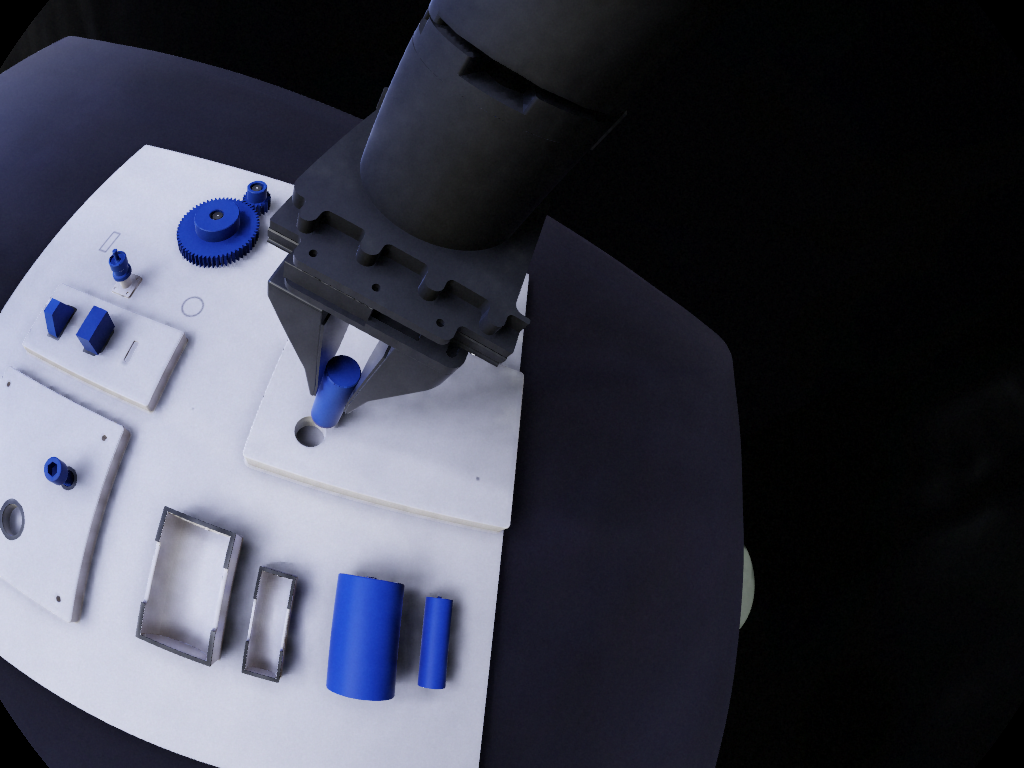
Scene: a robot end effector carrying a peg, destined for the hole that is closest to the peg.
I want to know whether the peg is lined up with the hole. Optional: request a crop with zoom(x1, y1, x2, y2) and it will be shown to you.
zoom(260, 340, 370, 450)
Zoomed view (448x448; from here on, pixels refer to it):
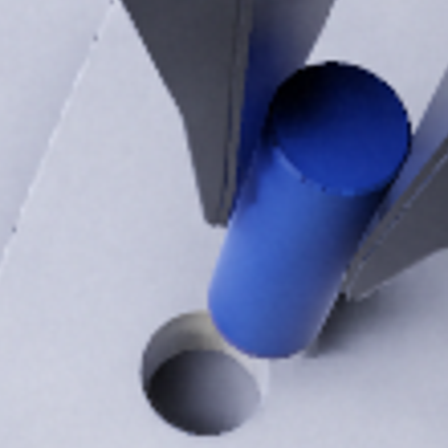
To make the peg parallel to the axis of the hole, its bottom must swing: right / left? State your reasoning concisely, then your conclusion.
Bottom at (266, 303)
30 mm back along its center line: (307, 203)
If it were straight, that would be at (281, 203)
The difference has a component of 26.1 px right
At about 8.62 px/mm, that's 26.1 / 8.62 = 3.0 mm
Its back end leans asin(3.0 / 30) = 6° that way, so its bottom points left
Answer: right
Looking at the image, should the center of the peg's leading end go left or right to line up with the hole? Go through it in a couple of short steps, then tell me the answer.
Bottom at (266, 303), hole at (204, 372)
Gap along the axis ≈ 4.0 mm
Pushed straight in, it lands at (264, 314)
Its miss has a component of 54.0 px right
Scale that way ≈ 7.52 px/mm
Offset = 54.0 / 7.52 = 7.2 mm
Answer: left
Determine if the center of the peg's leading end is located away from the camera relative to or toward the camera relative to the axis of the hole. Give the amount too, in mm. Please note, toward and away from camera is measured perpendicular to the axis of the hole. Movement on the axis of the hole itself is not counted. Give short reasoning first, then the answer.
Bottom at (266, 303), hole at (204, 372)
Gap along the axis ≈ 4.0 mm
Pushed straight in, it lands at (264, 314)
Its miss has a component of 64.3 px away from the camera
Scale that way ≈ 7.25 px/mm
Offset = 64.3 / 7.25 = 8.9 mm
Answer: away, 8.9 mm
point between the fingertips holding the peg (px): (298, 214)
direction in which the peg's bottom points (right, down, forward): [-0.53, 0.44, 0.72]
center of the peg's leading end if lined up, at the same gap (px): (205, 361)
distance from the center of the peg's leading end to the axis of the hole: 11.4 mm
